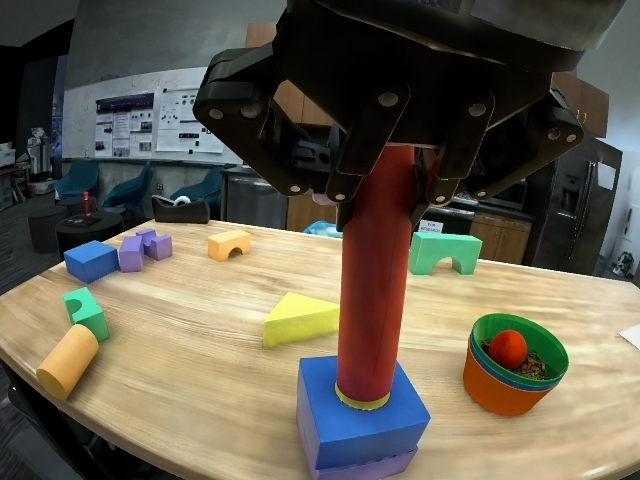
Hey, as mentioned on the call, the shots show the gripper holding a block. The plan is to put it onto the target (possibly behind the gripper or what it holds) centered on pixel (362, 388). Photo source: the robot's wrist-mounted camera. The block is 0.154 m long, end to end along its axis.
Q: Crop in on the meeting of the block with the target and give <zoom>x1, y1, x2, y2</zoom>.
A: <zoom>200, 150, 530, 480</zoom>
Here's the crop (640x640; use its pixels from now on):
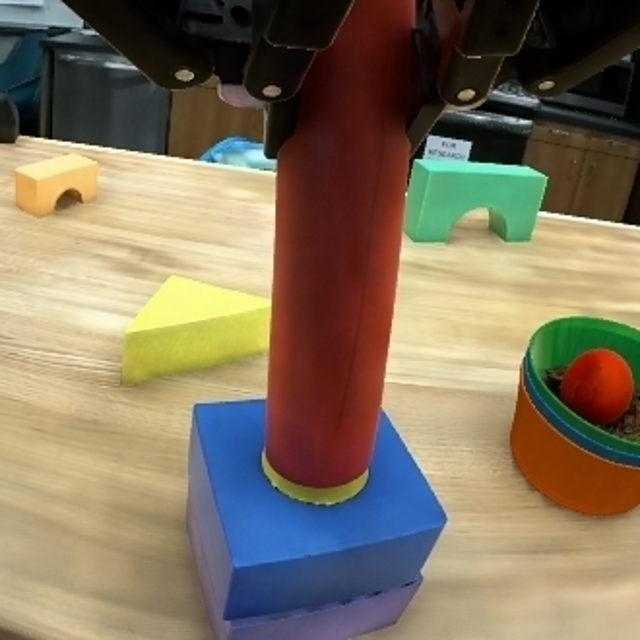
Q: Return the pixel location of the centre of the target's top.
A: x=316, y=462
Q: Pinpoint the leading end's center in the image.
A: x=318, y=452
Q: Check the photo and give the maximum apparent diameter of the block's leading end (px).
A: 107
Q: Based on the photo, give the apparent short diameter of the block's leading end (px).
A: 70
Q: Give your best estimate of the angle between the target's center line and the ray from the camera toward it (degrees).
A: 44
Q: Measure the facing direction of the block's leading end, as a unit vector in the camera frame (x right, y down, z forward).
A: [-0.01, 0.97, 0.26]
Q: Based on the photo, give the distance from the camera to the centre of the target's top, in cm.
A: 21.3 cm
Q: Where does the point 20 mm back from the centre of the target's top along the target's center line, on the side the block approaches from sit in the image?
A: x=327, y=422
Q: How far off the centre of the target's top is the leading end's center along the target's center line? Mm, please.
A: 5 mm
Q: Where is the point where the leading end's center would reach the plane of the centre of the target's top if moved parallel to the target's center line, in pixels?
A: x=315, y=462
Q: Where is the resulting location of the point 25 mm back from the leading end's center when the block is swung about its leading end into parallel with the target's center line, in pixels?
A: x=332, y=400
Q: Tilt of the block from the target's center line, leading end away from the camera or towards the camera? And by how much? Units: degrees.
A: 2 degrees towards
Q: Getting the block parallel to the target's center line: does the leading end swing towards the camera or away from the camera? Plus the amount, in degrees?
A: 2 degrees away
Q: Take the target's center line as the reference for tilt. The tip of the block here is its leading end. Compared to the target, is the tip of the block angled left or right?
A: Right.
